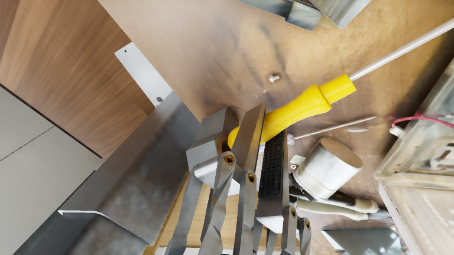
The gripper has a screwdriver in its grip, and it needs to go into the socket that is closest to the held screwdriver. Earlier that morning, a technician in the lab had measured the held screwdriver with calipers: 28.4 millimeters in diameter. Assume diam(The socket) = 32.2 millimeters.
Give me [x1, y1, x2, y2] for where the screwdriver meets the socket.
[200, 40, 340, 180]
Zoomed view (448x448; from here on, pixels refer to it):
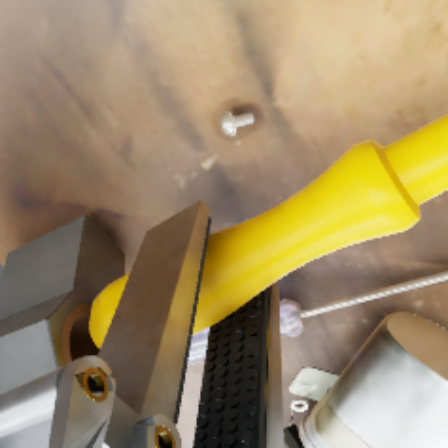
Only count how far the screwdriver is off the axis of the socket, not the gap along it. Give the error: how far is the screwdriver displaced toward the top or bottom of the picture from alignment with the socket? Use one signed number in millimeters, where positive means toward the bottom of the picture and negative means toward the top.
-7 mm
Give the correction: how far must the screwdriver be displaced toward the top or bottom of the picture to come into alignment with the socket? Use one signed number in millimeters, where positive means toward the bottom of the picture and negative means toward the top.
+7 mm
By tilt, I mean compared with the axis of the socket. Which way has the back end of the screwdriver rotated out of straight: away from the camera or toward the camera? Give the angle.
Toward the camera, 7°
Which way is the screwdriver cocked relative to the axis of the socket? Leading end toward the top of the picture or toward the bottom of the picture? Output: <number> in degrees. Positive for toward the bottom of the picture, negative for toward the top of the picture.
7
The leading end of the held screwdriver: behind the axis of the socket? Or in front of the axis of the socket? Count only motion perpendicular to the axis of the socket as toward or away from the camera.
behind
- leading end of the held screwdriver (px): (103, 334)
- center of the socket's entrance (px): (98, 358)
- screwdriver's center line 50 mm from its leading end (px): (219, 271)
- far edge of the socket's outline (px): (120, 350)
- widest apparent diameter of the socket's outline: 94 px
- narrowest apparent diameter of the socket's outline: 49 px
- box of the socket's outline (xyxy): [69, 314, 124, 405]
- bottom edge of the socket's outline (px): (113, 403)
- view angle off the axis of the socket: 58°
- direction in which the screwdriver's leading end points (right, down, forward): [-0.69, 0.44, 0.58]
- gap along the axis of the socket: 1 mm
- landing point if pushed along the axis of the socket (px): (100, 335)
